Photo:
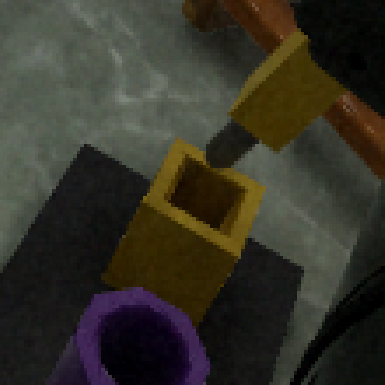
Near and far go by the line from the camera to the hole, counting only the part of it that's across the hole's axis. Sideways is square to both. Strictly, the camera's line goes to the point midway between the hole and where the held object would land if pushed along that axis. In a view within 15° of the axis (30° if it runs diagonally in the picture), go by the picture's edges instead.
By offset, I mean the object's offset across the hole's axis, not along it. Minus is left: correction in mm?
2.5 mm
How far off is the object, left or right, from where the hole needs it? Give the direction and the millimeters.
2.5 mm left
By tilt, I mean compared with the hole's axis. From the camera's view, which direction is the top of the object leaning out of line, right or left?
Right
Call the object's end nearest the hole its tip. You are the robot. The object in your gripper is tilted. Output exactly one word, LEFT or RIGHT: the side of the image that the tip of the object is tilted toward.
LEFT
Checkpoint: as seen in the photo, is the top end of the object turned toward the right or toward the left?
right
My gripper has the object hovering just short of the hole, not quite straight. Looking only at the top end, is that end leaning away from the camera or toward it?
Toward the camera.
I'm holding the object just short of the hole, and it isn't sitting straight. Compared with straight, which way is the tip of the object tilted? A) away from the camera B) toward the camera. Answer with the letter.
A
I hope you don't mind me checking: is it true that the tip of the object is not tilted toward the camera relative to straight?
Yes
